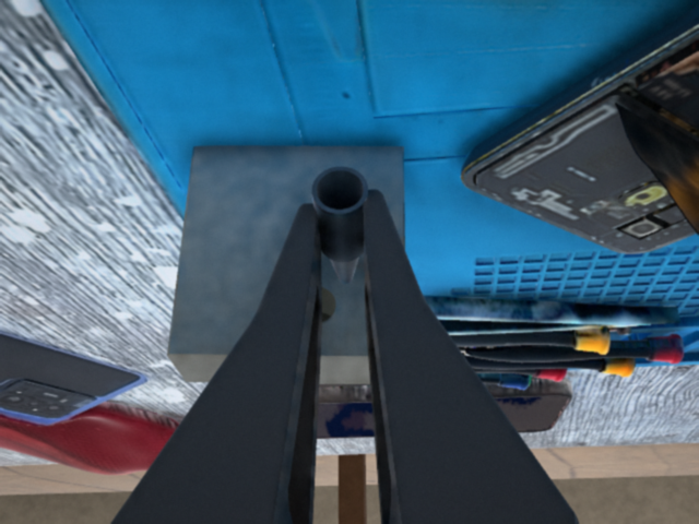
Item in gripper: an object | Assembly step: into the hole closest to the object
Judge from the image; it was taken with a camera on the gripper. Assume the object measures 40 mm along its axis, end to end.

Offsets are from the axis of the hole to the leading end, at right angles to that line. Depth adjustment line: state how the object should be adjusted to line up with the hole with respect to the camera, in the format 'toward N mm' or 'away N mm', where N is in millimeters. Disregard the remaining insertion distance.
toward 4 mm

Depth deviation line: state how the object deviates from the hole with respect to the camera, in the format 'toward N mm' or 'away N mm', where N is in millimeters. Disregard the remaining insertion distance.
away 4 mm

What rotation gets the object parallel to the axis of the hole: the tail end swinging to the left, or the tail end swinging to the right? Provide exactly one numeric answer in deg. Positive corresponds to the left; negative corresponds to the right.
0

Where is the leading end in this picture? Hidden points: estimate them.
(345, 279)

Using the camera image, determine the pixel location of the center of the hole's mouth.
(314, 304)

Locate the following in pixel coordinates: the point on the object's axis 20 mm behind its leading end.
(344, 239)

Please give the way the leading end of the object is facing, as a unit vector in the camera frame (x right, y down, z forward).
[0.01, 0.43, 0.90]

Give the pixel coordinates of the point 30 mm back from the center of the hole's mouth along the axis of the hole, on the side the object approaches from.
(305, 246)

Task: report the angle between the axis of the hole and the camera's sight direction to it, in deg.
23 deg

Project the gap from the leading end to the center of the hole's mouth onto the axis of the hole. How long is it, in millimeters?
5 mm

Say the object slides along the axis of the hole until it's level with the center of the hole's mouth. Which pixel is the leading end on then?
(346, 287)

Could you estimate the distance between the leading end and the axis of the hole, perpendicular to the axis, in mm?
8 mm
